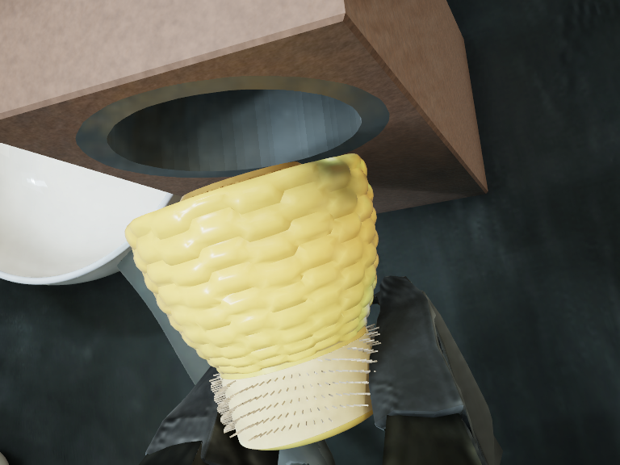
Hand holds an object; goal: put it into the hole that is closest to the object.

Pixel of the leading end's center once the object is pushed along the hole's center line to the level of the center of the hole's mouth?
(235, 132)
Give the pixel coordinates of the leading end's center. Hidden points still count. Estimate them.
(240, 179)
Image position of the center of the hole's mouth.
(237, 137)
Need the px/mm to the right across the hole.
6.0
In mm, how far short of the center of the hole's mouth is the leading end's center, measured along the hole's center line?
7.9 mm
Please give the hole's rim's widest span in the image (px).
255
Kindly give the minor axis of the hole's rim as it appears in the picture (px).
79
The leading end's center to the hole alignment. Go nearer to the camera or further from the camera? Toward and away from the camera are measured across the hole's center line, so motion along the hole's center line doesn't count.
further
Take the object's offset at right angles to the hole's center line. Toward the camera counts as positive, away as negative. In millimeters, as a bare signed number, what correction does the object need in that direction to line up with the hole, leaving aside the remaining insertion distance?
-2.5
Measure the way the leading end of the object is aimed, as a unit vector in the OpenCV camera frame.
[-0.30, -0.95, -0.03]
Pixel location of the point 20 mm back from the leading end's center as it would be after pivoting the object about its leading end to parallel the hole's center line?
(252, 303)
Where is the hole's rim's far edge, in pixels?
(240, 170)
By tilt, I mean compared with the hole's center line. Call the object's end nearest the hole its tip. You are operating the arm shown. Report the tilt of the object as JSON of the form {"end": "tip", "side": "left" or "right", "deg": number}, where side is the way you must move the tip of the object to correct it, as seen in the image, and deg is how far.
{"end": "tip", "side": "right", "deg": 12}
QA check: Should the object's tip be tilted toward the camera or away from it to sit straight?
The tip should be tilted 10° away from the camera.
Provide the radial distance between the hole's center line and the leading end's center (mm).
2.5
